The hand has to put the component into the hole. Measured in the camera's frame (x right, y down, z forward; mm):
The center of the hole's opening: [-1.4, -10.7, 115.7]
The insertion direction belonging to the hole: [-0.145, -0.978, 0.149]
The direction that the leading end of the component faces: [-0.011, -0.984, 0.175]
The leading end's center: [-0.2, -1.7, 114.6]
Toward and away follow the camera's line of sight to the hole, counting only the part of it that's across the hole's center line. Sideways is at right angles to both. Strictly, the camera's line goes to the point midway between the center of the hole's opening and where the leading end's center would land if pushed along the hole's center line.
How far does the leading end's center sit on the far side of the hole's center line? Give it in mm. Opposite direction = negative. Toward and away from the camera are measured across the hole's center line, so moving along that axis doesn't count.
0

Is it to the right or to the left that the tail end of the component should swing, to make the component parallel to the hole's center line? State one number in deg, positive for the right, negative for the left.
7.7

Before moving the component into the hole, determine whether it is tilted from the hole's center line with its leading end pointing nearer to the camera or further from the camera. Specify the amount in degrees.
further, 1.6°

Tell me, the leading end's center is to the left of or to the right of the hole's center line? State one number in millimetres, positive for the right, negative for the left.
0
